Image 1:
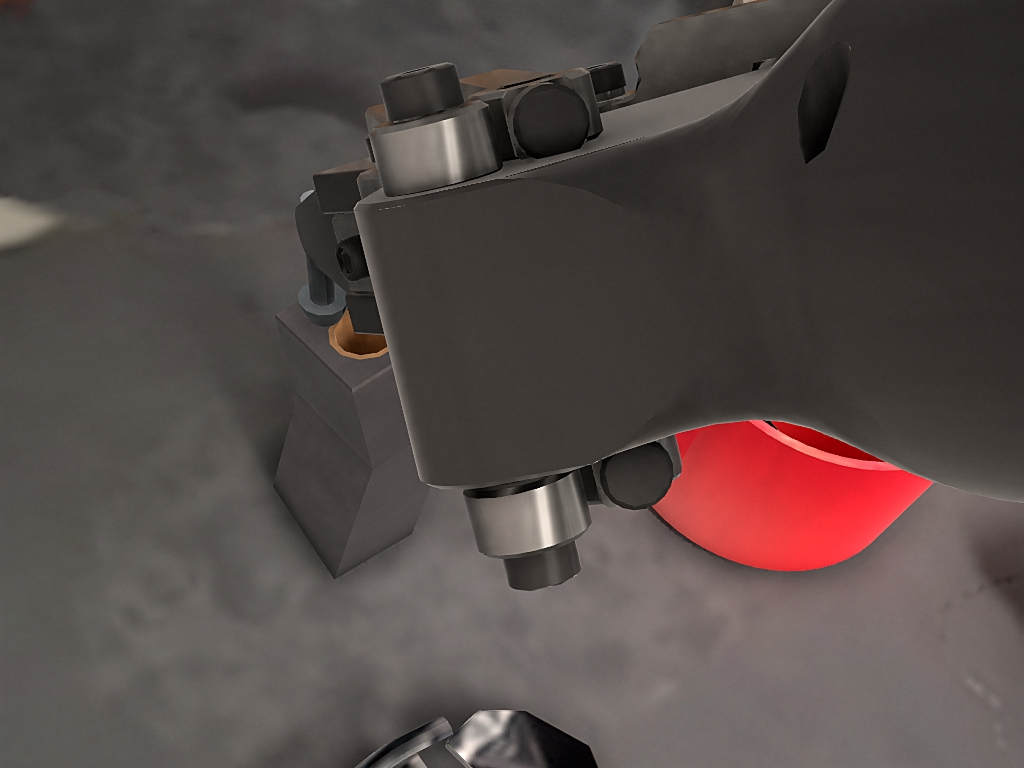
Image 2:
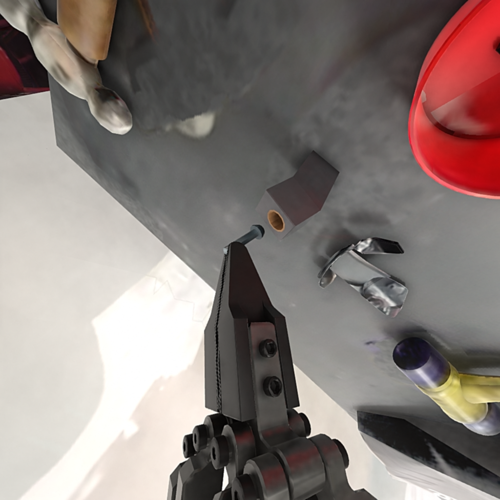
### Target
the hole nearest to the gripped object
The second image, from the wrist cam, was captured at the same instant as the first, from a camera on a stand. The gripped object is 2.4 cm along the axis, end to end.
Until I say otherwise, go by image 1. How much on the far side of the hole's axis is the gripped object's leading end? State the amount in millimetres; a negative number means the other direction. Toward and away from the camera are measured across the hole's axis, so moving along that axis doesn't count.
-0.9
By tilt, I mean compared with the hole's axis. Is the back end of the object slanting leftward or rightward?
It slants rightward.
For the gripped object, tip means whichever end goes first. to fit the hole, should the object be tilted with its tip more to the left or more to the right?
right
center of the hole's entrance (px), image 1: x=365, y=331
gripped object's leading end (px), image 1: x=324, y=316
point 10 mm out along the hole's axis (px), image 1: x=353, y=283
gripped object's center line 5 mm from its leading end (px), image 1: x=322, y=291
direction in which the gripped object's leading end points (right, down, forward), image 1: [0.00, 0.69, 0.73]
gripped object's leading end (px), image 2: x=261, y=229
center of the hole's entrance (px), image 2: x=275, y=220
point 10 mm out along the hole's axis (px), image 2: x=259, y=230
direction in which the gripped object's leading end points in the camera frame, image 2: [0.69, -0.48, 0.54]
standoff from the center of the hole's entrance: 6.0 mm
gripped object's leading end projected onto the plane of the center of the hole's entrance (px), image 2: x=270, y=223
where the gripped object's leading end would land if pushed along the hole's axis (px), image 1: x=332, y=344
